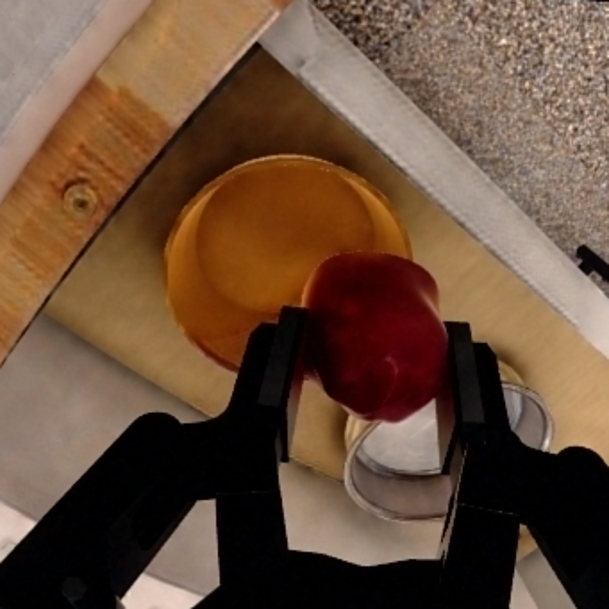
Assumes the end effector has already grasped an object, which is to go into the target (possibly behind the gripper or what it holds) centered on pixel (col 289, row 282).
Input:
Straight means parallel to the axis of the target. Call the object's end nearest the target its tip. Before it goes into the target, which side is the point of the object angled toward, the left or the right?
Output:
It's angled toward the right.
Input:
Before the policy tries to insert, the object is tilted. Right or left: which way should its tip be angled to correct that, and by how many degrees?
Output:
Left, 5 degrees
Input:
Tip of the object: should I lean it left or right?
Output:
Left.
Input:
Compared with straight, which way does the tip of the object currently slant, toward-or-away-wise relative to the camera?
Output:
Toward the camera
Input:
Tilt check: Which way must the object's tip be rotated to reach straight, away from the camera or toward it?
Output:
The tip must be rotated 2° away from the camera.
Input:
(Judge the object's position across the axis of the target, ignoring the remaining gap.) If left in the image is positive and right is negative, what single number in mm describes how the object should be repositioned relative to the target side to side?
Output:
+22 mm
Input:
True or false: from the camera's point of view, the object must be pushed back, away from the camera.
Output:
False
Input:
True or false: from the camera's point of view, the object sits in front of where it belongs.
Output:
False
